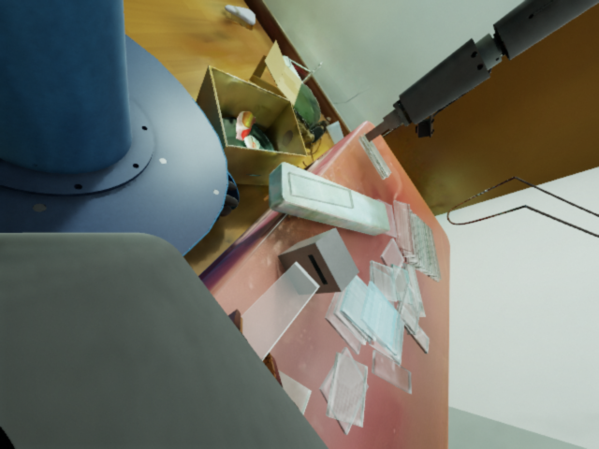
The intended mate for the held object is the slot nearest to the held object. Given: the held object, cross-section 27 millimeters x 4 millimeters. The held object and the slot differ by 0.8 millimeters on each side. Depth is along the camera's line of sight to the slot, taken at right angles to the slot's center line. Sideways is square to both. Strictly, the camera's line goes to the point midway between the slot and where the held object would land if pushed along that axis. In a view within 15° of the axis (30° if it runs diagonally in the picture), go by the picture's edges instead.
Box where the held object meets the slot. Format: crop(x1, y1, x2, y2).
crop(200, 210, 350, 360)
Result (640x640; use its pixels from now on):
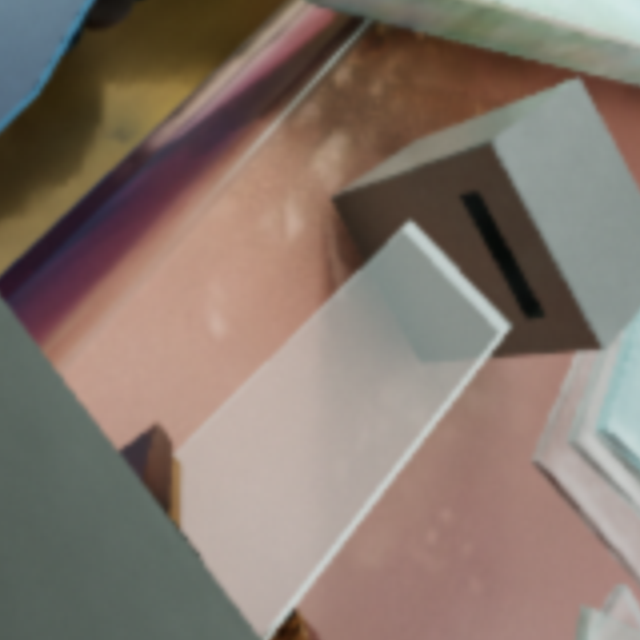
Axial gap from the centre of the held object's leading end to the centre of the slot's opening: 12 mm
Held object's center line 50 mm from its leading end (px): [273, 481]
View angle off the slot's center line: 51°
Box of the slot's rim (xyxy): [459, 190, 546, 319]
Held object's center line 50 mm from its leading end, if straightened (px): [252, 451]
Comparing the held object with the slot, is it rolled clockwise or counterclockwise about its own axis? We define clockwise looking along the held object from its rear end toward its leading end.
Counterclockwise
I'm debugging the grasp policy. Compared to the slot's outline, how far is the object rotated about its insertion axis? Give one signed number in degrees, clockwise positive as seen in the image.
-16°
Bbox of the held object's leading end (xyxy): [402, 220, 510, 332]
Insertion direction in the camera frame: [0.64, -0.37, 0.67]
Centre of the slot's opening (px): [502, 255]
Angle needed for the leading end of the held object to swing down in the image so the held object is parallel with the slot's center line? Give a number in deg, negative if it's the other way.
6
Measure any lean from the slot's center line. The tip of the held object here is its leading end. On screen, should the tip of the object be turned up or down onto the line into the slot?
down
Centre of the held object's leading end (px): [455, 276]
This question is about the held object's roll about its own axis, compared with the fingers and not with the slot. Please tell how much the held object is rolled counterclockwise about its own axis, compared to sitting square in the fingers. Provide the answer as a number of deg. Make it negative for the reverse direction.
16
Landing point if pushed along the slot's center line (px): [492, 245]
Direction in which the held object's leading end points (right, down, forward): [0.58, -0.46, 0.68]
